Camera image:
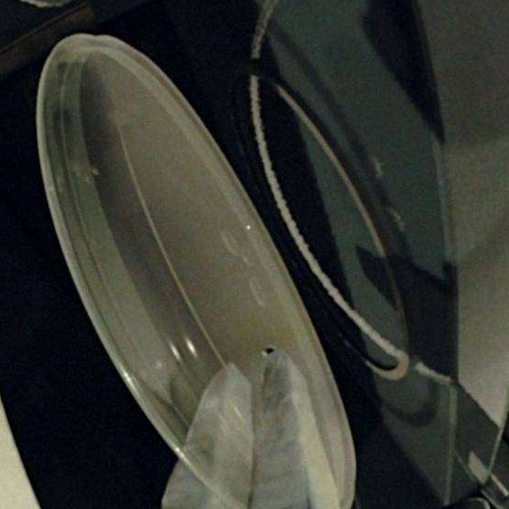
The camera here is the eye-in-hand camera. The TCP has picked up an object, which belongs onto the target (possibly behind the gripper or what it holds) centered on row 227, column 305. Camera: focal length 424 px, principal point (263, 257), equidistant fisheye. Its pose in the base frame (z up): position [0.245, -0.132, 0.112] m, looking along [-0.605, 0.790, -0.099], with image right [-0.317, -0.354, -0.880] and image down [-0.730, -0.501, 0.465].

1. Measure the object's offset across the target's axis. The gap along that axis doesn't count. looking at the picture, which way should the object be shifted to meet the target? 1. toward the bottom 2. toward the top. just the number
2

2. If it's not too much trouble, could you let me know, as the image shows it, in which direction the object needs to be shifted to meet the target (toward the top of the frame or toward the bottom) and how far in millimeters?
Toward the top of the frame, 2.0 mm

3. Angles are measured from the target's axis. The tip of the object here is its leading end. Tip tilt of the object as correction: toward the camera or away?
As correction, the tip should be tilted 13.4° away from the camera.

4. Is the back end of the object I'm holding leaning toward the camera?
No.

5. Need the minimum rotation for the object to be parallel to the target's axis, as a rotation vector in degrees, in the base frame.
[11, 8, 0]

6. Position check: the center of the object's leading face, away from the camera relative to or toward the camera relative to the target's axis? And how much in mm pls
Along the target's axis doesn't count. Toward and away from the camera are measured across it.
Unclear from this view: somewhere between 2.0 mm toward and 9.0 mm away. A closer look or another angle would help.

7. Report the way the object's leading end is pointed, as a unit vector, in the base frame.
[0.13, -0.19, -0.97]
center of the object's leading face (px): (254, 258)
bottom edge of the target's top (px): (379, 374)
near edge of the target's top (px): (359, 198)
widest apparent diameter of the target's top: 352 px
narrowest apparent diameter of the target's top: 88 px
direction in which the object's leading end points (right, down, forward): [0.88, -0.45, -0.13]
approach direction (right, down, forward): [0.88, -0.46, 0.10]
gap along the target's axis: 31.7 mm
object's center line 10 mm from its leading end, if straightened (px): (238, 267)
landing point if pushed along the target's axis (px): (306, 231)
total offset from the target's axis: 2.0 mm
